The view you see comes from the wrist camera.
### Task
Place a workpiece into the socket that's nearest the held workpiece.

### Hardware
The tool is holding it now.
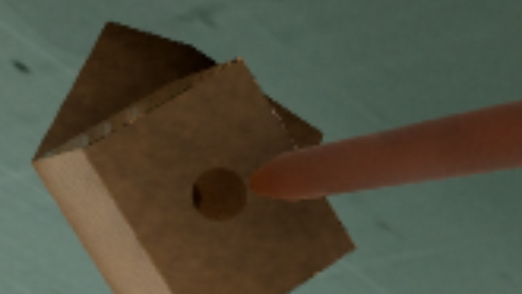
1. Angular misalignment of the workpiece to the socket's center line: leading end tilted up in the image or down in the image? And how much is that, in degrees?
down, 2°
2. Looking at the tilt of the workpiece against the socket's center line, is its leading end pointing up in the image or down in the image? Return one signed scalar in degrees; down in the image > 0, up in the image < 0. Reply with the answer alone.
2
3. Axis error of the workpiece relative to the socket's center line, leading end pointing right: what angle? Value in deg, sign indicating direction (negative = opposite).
-4
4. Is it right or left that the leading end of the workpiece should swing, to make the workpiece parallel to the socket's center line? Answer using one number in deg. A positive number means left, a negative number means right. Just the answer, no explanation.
-4
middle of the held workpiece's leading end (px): (261, 182)
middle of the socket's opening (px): (219, 194)
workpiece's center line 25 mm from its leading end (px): (325, 169)
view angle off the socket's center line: 13°
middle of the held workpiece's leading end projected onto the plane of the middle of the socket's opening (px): (246, 183)
